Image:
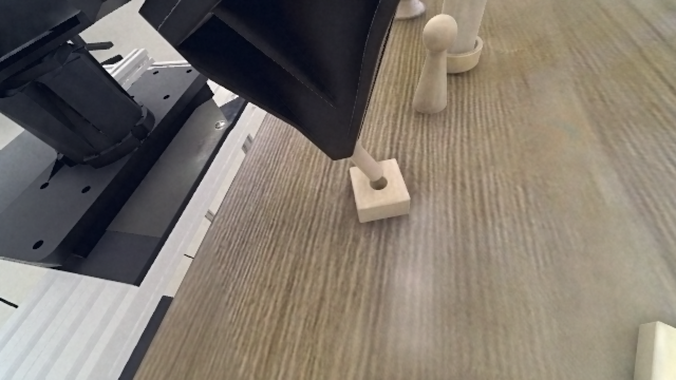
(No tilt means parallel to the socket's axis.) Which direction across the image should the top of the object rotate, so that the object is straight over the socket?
Right
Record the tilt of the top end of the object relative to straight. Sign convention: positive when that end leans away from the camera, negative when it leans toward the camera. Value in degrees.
11°
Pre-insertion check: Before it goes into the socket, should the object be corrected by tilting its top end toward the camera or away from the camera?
Its top end should be tilted 11° toward the camera.
